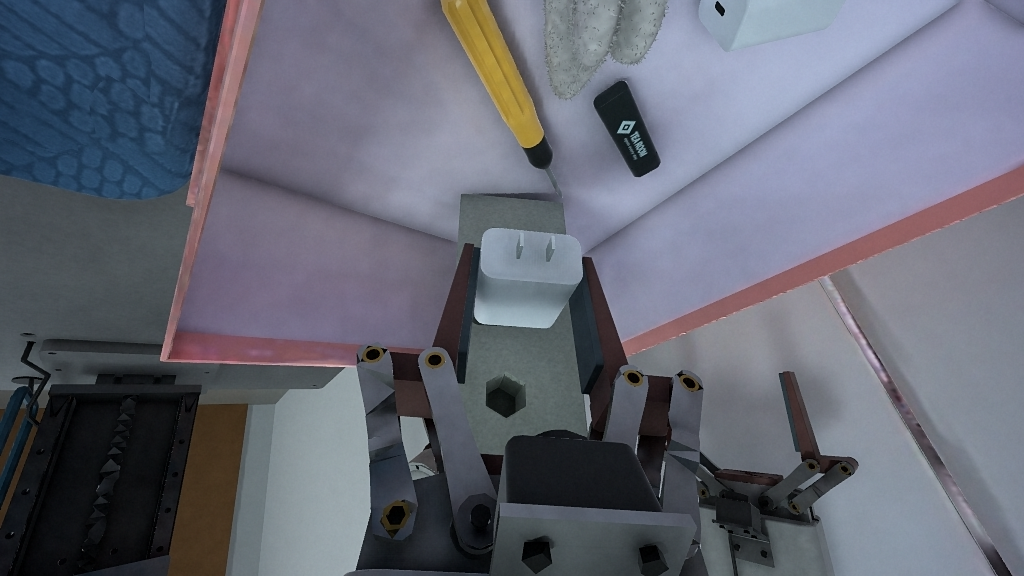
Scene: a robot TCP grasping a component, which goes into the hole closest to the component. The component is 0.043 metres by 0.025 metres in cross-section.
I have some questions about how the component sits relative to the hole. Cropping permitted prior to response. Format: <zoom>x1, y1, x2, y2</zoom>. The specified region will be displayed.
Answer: <zoom>430, 230, 630, 430</zoom>
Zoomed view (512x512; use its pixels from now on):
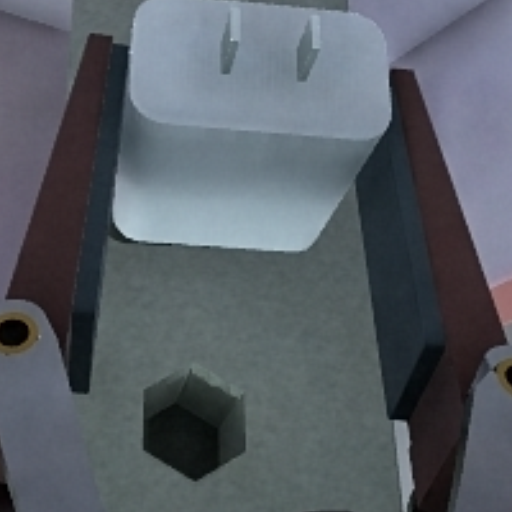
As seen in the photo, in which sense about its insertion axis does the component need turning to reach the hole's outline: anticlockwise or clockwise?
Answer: anticlockwise
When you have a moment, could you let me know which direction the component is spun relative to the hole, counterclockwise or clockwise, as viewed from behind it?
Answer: Clockwise
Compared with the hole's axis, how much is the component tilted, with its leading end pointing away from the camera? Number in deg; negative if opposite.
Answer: 1
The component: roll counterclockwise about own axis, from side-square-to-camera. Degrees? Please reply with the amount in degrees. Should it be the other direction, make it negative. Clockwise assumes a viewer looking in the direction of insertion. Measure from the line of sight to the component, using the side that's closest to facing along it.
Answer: 17
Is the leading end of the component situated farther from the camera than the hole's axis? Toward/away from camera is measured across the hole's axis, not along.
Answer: no
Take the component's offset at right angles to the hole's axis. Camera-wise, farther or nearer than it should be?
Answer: Nearer
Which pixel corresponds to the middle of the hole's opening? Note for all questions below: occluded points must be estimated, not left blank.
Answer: (192, 197)
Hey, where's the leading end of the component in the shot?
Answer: (216, 193)
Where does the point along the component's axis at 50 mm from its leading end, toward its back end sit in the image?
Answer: (262, 65)
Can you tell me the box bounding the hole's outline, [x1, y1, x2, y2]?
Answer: [101, 146, 282, 250]
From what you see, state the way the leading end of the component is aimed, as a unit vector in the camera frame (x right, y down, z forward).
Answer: [-0.14, 0.46, 0.88]
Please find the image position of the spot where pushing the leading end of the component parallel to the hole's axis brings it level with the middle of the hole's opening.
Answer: (197, 249)
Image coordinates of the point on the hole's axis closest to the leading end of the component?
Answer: (211, 137)
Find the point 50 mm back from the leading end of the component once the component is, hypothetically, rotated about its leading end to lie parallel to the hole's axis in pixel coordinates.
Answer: (263, 59)
